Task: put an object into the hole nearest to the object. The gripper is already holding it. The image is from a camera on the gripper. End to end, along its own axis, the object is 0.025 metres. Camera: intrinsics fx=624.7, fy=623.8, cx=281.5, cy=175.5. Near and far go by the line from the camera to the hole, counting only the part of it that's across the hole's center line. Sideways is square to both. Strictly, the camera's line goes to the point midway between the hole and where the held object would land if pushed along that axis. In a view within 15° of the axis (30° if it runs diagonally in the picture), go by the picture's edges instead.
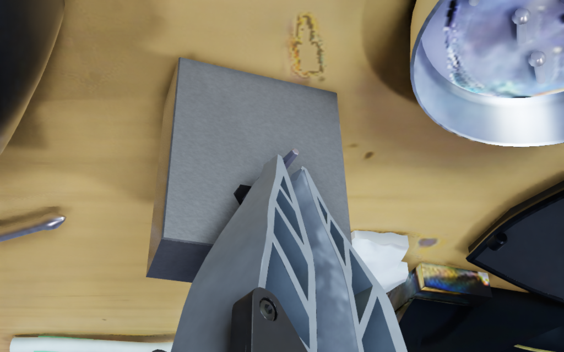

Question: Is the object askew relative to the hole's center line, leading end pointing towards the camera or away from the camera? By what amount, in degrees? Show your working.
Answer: If it were straight, the object would be seen about 36° from end-on
It's seen about 46° from end-on
Its back end leans 46 - 36 = 10° away from the camera, so its leading end points towards the camera
Final answer: towards, 10 degrees

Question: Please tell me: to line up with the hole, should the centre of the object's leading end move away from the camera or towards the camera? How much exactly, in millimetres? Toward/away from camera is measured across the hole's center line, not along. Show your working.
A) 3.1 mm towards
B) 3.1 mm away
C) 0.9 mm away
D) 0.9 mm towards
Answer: Leading end at (252, 203), hole at (247, 195)
Gap along the axis ≈ 2.4 mm
Pushed straight in, it lands at (250, 207)
Its miss has a component of 8.8 px towards the camera
Scale that way ≈ 2.8 px/mm
Offset = 8.8 / 2.8 = 3.1 mm
Final answer: B

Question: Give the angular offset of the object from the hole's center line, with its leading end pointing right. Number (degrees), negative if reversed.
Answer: -5

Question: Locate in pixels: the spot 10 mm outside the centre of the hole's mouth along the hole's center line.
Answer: (257, 177)

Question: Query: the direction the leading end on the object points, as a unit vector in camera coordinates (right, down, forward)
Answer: [-0.47, 0.60, 0.65]

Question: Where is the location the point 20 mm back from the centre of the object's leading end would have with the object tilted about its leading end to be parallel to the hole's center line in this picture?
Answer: (275, 164)

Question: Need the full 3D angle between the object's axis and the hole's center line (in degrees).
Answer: 11 degrees
